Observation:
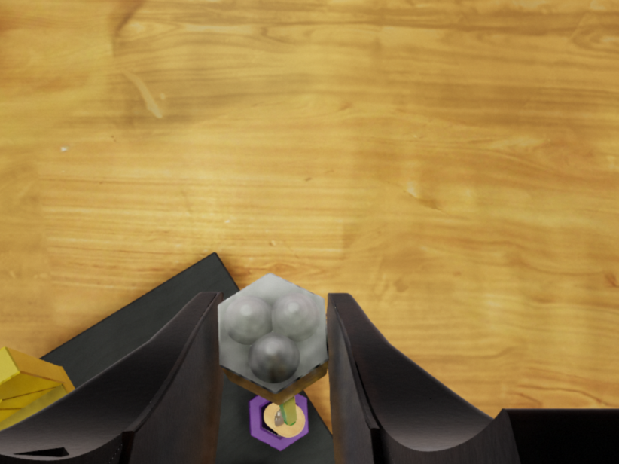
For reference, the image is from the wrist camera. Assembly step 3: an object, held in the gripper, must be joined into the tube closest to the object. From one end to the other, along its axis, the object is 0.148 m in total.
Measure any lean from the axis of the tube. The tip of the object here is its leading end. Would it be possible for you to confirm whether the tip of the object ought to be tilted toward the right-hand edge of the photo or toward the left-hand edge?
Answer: It ought to be tilted toward the left-hand edge.

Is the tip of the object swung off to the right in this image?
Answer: Yes.

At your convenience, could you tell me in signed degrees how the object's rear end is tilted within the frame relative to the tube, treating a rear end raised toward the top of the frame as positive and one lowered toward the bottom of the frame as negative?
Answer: +8°

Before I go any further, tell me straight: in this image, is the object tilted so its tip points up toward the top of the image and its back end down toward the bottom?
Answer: No

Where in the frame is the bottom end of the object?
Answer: x=290, y=419

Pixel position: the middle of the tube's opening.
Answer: x=288, y=420

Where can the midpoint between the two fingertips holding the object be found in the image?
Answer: x=276, y=286

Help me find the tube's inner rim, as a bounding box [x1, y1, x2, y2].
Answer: [274, 405, 302, 434]

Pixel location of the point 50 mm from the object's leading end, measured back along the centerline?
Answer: x=286, y=401

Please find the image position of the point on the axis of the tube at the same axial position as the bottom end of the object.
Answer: x=291, y=421

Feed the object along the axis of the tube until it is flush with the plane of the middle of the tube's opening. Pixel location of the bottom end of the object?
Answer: x=287, y=419
